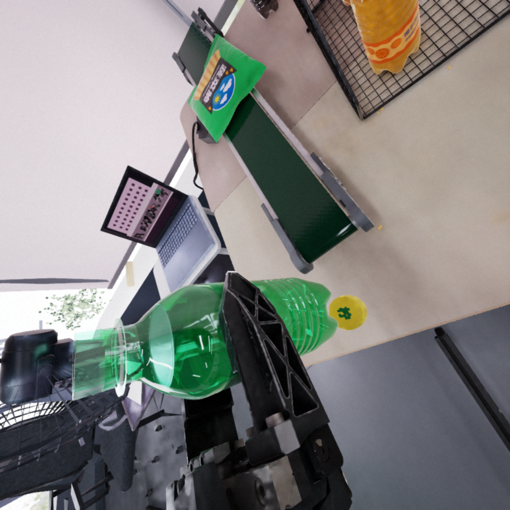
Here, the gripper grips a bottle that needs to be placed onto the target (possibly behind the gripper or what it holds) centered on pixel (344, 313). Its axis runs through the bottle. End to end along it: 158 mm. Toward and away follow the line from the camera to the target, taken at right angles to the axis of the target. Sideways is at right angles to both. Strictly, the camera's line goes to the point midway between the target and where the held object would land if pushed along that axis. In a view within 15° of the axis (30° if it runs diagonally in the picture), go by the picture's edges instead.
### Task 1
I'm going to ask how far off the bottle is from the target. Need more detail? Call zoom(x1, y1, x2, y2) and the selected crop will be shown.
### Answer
zoom(230, 240, 370, 380)
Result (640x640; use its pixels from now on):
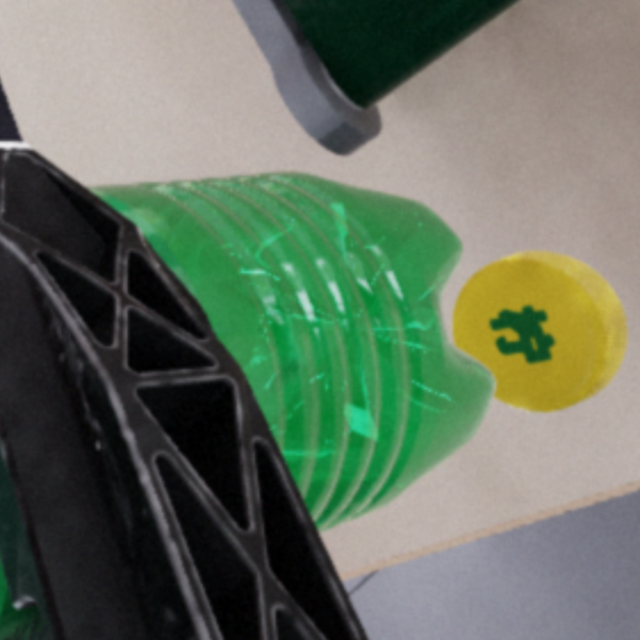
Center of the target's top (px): (522, 335)
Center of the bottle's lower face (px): (371, 322)
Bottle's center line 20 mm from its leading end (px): (303, 338)
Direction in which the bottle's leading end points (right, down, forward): [0.76, 0.02, 0.64]
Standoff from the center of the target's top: 21.7 mm
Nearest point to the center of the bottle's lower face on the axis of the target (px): (481, 352)
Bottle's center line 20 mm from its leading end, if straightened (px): (320, 337)
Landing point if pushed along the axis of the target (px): (418, 308)

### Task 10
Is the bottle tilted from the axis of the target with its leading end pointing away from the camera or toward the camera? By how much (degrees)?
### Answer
10.0 deg toward

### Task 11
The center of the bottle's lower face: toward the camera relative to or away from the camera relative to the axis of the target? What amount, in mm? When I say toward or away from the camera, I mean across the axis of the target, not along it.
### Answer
17.6 mm away

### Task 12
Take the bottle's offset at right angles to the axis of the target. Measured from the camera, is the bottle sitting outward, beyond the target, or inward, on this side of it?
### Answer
Outward
